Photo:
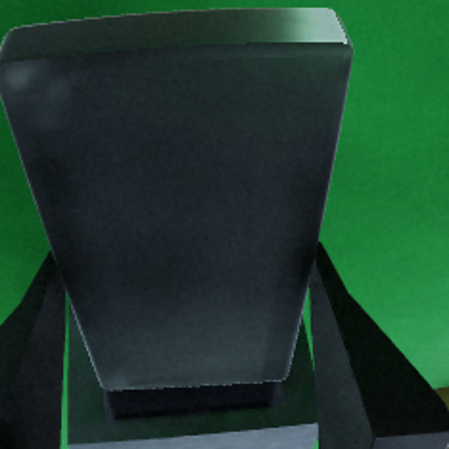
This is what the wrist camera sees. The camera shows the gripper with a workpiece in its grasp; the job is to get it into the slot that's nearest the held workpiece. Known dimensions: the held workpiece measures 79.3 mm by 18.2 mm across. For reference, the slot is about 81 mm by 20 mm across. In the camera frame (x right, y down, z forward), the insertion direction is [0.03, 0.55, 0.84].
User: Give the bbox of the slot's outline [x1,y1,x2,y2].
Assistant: [103, 366, 285, 420]

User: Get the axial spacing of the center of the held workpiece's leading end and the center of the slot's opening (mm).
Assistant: 18 mm

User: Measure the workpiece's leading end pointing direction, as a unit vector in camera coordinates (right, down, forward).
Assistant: [0.05, 0.55, 0.84]

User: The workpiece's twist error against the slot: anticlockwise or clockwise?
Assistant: The twist error is clockwise.

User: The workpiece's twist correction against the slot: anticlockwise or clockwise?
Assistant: The twist correction is anticlockwise.

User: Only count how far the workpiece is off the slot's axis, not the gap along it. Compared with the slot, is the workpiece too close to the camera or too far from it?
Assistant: Too far

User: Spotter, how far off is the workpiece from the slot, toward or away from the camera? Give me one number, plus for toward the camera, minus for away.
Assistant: -3 mm

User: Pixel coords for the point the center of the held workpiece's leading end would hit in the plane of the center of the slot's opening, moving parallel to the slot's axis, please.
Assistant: (193, 387)

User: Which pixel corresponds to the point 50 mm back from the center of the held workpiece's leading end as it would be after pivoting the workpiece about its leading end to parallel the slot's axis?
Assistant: (192, 306)

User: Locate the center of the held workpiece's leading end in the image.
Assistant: (193, 369)

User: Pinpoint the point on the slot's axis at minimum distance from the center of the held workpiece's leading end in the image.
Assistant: (193, 376)

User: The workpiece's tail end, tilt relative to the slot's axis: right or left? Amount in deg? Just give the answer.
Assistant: left, 1 degree

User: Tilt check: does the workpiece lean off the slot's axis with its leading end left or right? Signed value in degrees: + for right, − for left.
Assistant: +1

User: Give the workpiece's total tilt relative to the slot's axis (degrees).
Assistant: 1 degree
